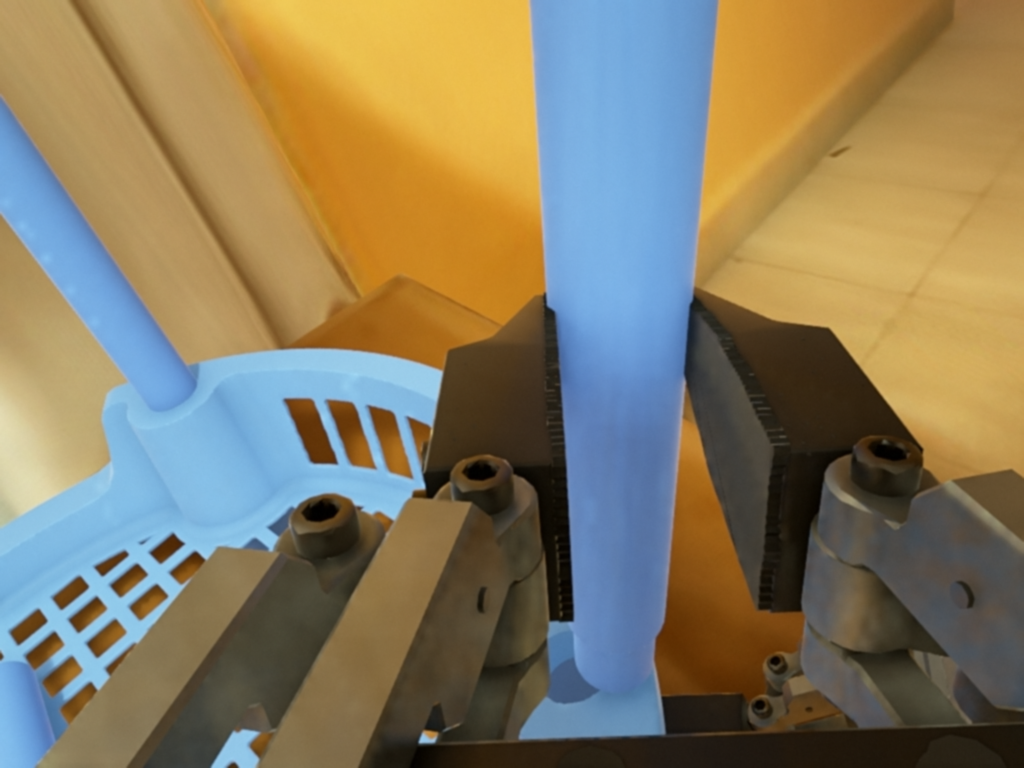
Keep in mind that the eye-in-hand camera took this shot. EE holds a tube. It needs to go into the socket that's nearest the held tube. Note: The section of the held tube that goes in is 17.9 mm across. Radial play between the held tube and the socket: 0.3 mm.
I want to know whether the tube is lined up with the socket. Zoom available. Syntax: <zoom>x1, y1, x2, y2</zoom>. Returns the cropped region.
<zoom>460, 408, 820, 768</zoom>
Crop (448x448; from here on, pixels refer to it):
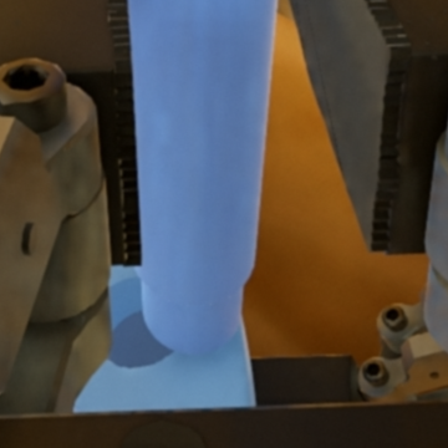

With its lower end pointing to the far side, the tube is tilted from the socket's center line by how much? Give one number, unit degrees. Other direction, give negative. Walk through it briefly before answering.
Lower end at (191, 311)
50 mm back along its center line: (193, 139)
If it were straight, that would be at (132, 141)
The difference has a component of 16.3 px to the near side
At about 5.1 px/mm, that's 16.3 / 5.1 = 3.2 mm
Its upper end leans asin(3.2 / 50) = 4° that way, so its lower end points to the far side
Answer: 4

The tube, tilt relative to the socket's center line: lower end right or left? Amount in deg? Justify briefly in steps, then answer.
Lower end at (191, 311)
50 mm back along its center line: (193, 139)
If it were straight, that would be at (132, 141)
The difference has a component of 57.2 px right
At about 6.53 px/mm, that's 57.2 / 6.53 = 8.8 mm
Its upper end leans asin(8.8 / 50) = 10° that way, so its lower end points left
Answer: left, 10 deg

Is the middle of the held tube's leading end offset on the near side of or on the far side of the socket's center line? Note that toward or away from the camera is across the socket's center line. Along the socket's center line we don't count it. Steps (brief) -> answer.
Lower end at (191, 311), socket at (137, 320)
Gap along the axis ≈ 2.9 mm
Pushed straight in, it lands at (194, 319)
Its miss has a component of 19.8 px to the near side
Scale that way ≈ 4.83 px/mm
Offset = 19.8 / 4.83 = 4.1 mm
Answer: near side

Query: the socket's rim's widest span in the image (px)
99 px

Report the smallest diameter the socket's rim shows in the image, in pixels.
89 px

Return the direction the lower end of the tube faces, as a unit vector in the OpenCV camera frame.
[0.08, 0.75, 0.66]

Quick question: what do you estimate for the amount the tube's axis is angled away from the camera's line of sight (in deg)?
30 deg
